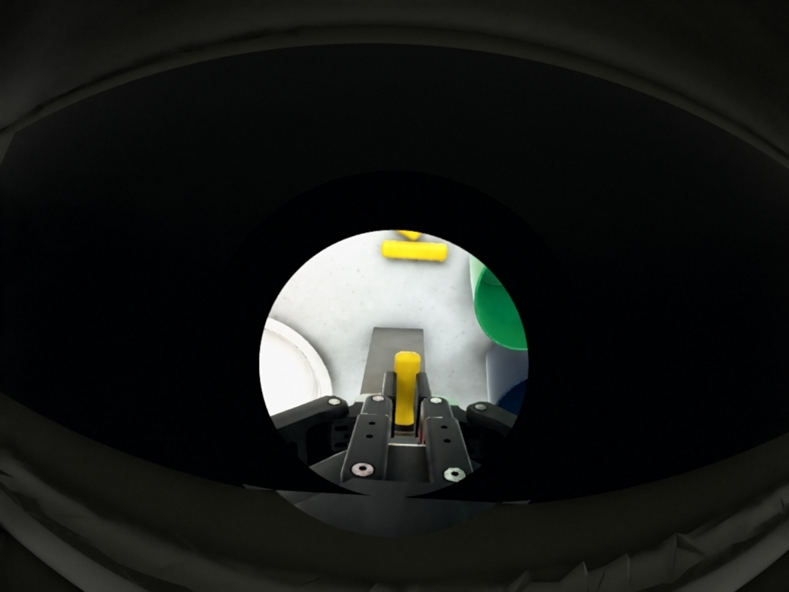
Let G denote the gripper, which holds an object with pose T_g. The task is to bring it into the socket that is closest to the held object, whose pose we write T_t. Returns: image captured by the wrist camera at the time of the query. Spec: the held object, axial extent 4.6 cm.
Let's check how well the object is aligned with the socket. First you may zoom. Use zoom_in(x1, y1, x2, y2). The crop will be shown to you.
zoom_in(340, 340, 450, 450)
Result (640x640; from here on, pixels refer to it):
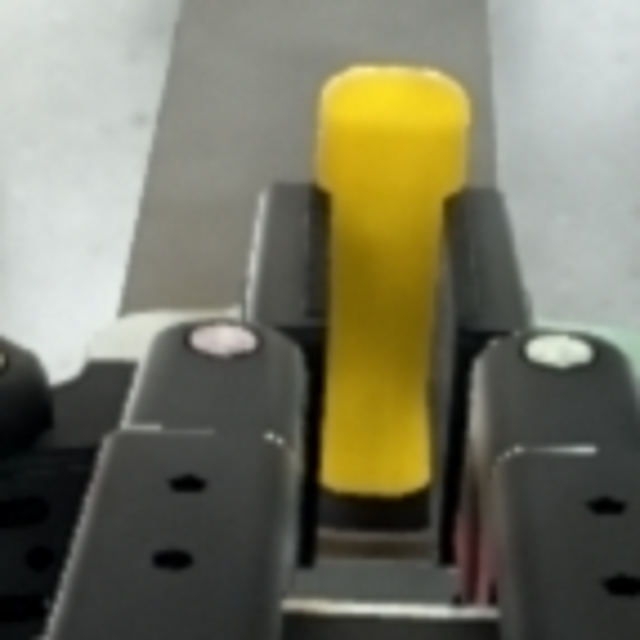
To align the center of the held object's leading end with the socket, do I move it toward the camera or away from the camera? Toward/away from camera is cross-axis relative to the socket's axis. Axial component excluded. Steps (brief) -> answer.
Leading end at [368, 479], socket at [373, 493]
Gap along the axis ≈ 3.6 mm
Pushed straight in, it lands at [367, 504]
Its miss has a component of 10.8 px toward the camera
Scale that way ≈ 6.75 px/mm
Offset = 10.8 / 6.75 = 1.6 mm
Final answer: Away
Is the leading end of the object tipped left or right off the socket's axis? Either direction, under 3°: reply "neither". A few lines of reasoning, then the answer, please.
Leading end at [368, 479]
30 mm back along its center line: [387, 225]
If it were straight, that would be at [379, 249]
The difference has a component of 7.7 px right
At about 10.72 px/mm, that's 7.7 / 10.72 = 0.7 mm
Its tail end leans asin(0.7 / 30) = 1° that way, so its leading end points left
Final answer: neither
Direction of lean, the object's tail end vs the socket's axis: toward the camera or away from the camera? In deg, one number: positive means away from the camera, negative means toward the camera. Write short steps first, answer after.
If it were straight, the object would be seen about 46° from end-on
It's seen about 53° from end-on
Its tail end leans 53 - 46 = 7° away from the camera, so its leading end points toward the camera
Final answer: 7
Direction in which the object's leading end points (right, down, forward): [-0.05, 0.96, 0.27]
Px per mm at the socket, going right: 9.7
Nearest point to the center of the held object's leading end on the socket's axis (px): [374, 468]
